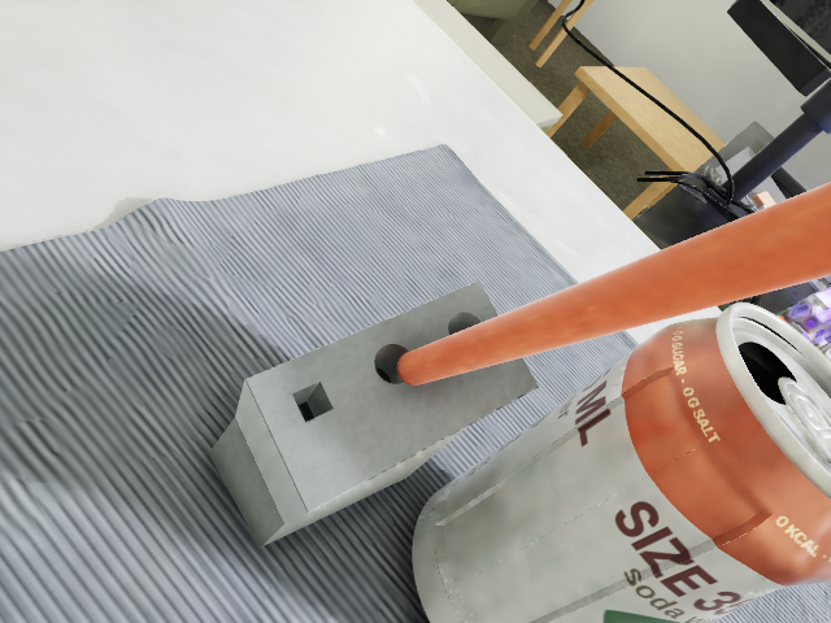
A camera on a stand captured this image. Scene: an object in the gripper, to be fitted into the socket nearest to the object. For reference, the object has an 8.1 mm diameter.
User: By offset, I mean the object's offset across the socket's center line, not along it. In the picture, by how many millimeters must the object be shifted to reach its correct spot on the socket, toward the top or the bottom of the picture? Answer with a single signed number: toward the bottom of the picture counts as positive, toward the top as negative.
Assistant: -1.1 mm

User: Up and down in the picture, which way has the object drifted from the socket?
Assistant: Down

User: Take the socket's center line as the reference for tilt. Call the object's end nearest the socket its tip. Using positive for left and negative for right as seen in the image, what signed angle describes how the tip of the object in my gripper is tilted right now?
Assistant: 5°

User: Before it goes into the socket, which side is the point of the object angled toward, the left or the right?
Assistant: It's angled toward the left.

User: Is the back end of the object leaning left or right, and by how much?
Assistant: Right, 5°

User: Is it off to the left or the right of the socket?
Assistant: right

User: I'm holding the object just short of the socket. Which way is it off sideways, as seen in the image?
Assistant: Right.

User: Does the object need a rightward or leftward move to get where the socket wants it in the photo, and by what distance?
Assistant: Leftward, 4.2 mm

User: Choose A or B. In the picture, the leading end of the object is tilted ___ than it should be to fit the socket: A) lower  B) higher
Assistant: B
